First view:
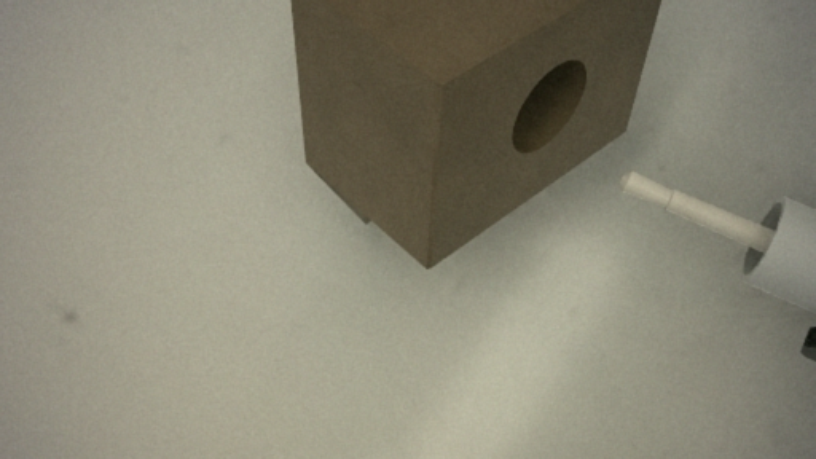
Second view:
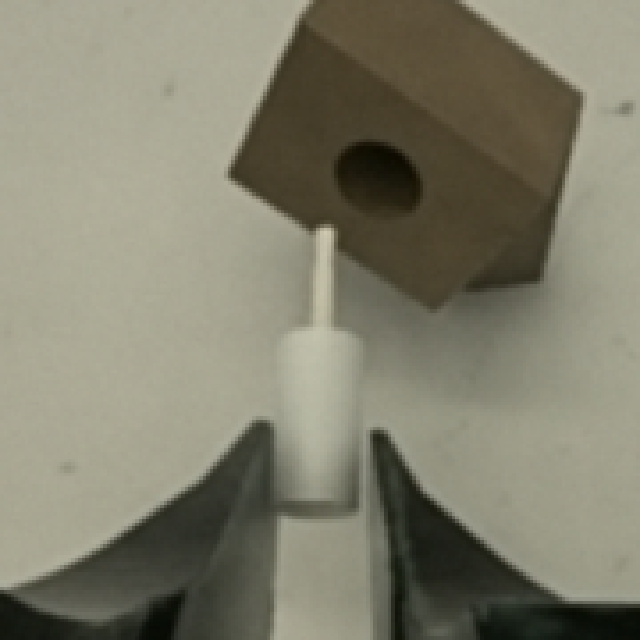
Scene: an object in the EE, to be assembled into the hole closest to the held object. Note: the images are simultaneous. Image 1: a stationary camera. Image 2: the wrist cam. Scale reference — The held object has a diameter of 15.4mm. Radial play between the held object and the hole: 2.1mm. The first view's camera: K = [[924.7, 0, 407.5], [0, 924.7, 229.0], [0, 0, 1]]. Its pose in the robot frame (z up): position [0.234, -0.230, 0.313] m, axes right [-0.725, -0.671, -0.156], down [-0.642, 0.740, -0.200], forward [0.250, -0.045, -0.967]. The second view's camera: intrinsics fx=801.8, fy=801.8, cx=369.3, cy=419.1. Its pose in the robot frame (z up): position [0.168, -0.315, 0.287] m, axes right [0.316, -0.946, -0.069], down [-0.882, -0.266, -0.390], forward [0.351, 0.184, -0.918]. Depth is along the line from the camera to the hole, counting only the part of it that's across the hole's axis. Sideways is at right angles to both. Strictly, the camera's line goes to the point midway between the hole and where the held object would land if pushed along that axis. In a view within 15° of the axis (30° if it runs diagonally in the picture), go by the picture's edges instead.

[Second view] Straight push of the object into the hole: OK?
No. Tilt the object's rear end 23° to the left and 11° toward the viewer, pivoting on its leading end. Move the object 4.8 mm to the right. Then push it straight in.
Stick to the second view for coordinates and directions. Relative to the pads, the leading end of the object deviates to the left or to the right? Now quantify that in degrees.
0°
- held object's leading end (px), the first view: (621, 178)
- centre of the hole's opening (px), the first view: (550, 107)
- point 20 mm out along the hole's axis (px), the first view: (635, 167)
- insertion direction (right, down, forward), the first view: [-0.67, -0.57, 0.48]
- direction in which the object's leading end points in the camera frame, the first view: [-0.90, -0.41, 0.14]
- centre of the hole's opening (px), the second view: (377, 182)
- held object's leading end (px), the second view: (325, 227)
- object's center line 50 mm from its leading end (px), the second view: (316, 477)
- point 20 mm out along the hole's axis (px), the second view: (345, 242)
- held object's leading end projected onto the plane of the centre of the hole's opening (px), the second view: (360, 165)
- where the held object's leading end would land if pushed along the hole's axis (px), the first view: (532, 115)
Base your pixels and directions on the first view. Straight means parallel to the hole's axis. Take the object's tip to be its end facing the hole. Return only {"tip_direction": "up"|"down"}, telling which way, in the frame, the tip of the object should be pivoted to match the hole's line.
{"tip_direction": "up"}
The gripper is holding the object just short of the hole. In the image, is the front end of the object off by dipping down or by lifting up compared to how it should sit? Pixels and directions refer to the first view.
down
